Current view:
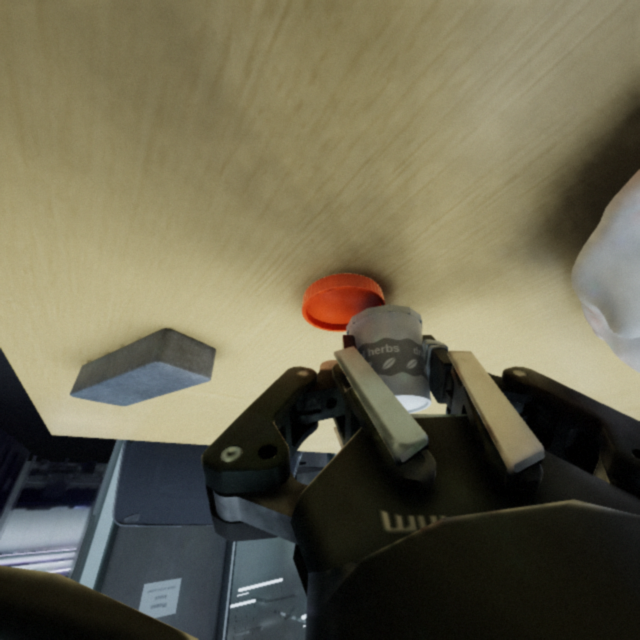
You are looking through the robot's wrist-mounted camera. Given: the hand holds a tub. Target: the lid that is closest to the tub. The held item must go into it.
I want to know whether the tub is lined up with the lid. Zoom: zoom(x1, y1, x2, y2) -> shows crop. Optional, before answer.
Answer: zoom(230, 220, 520, 510)
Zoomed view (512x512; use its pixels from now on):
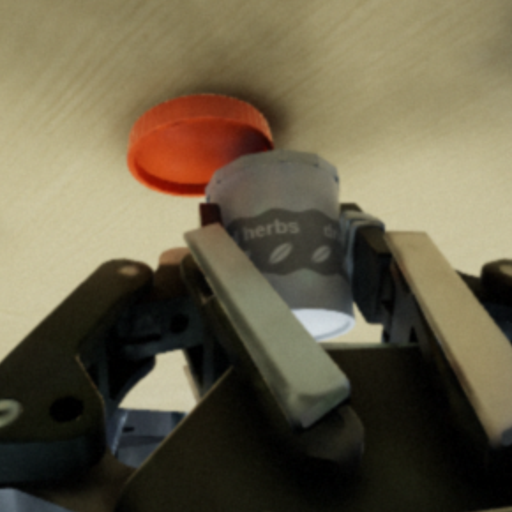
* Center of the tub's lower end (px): (270, 187)
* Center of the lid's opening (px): (200, 162)
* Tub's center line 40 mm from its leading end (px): (287, 298)
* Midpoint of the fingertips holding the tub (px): (274, 229)
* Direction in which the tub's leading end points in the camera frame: [0.00, -0.84, 0.54]
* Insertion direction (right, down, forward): [-0.02, -0.85, 0.52]
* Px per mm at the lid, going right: 2.8
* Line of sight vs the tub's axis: 59°
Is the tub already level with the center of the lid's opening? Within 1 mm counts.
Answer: No
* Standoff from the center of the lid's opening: 9 mm
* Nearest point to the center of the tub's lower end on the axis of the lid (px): (201, 184)
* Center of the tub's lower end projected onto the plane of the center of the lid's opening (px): (267, 164)
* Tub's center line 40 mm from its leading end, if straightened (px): (288, 299)
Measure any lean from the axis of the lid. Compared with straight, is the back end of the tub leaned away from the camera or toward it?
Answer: Toward the camera
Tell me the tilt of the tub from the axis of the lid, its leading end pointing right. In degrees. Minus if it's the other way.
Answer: 1
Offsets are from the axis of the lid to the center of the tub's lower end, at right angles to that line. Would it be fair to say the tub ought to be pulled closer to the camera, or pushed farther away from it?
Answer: pulled
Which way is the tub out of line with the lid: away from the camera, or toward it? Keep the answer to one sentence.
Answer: It is out of line away from the camera.
